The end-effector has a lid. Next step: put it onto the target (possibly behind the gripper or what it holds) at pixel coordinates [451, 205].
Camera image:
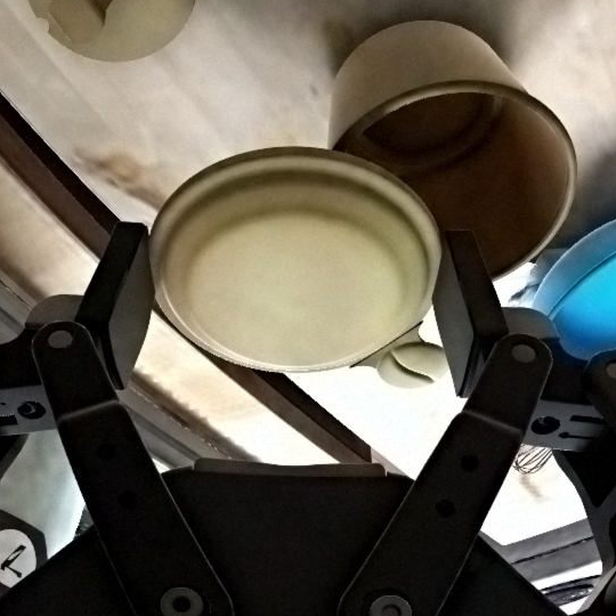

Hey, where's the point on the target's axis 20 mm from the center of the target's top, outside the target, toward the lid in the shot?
x=467, y=260
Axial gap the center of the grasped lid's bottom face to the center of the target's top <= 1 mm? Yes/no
no
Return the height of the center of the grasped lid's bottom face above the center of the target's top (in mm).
11
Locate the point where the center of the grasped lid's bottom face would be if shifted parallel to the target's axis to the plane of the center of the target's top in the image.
x=295, y=244
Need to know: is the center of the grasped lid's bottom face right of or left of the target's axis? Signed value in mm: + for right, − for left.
-42
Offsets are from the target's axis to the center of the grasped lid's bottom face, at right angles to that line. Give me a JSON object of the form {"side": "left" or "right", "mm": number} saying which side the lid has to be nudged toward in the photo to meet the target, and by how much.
{"side": "right", "mm": 42}
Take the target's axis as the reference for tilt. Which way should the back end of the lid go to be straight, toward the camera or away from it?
Away from the camera, by 4°.
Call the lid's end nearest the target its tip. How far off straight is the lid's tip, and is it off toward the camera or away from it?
4°, away from the camera
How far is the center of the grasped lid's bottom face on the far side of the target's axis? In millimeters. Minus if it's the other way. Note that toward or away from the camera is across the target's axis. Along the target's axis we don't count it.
+6
